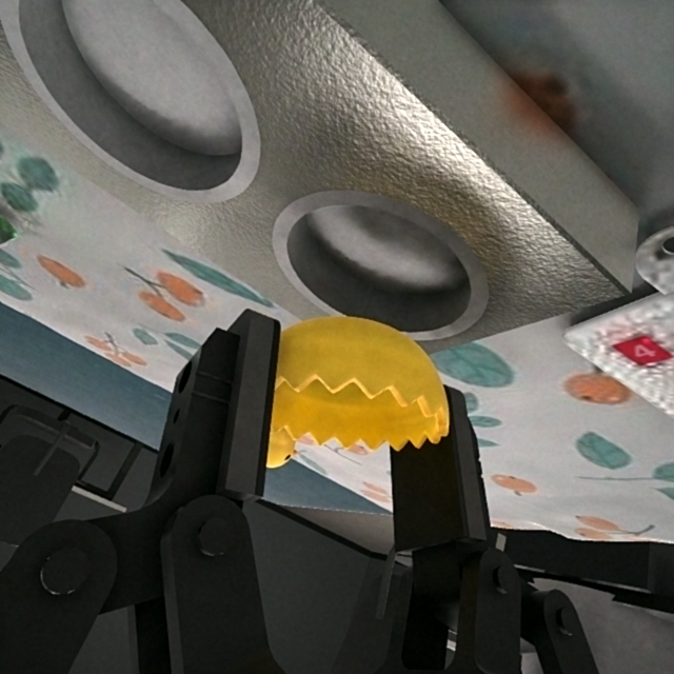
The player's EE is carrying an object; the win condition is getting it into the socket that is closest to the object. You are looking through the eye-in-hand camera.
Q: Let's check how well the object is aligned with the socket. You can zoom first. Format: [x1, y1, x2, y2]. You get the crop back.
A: [160, 150, 580, 570]
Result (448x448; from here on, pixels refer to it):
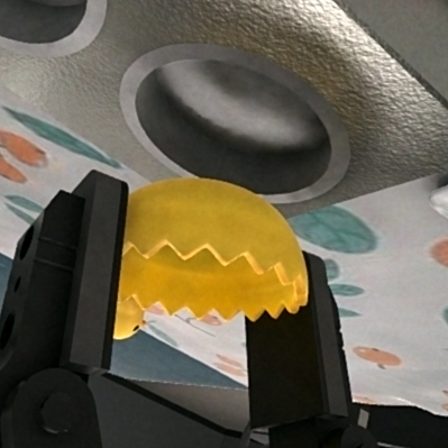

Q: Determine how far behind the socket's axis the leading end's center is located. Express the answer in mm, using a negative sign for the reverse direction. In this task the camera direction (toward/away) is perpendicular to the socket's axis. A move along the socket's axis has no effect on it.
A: 5.4

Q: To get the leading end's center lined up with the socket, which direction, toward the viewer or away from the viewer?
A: Toward

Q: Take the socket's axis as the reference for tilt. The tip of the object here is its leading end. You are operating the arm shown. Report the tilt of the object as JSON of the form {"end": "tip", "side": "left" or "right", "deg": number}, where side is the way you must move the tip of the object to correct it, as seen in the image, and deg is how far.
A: {"end": "tip", "side": "right", "deg": 14}

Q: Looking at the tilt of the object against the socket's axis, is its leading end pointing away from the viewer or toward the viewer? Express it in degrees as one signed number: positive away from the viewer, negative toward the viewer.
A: -1
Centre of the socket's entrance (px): [228, 136]
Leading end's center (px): [203, 202]
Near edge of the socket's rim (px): [255, 70]
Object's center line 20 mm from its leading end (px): [193, 287]
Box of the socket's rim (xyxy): [135, 59, 330, 194]
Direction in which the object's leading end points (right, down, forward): [0.12, -0.90, 0.43]
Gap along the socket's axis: 15.6 mm
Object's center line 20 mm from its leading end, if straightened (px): [171, 280]
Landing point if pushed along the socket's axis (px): [225, 148]
